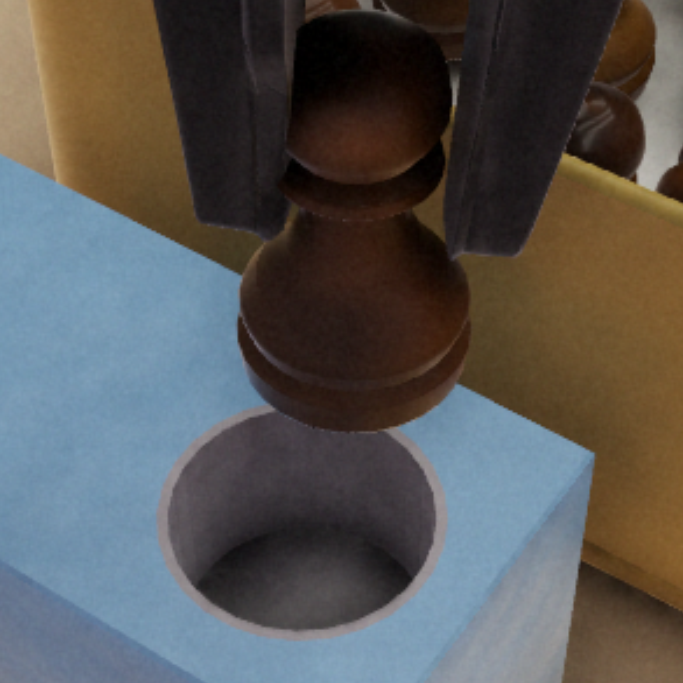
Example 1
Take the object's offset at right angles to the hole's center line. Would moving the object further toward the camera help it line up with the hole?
Yes
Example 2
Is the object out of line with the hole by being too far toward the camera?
No
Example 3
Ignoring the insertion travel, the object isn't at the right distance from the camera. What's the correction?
Bring it closer to the camera.
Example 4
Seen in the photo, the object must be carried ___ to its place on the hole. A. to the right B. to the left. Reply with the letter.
B
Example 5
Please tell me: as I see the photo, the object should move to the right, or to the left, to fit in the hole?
To the left
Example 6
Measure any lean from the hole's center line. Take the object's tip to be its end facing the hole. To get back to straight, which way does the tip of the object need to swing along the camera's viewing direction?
Away from the camera
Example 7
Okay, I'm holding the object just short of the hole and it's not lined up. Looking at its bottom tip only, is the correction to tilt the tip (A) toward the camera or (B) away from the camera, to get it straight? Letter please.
B
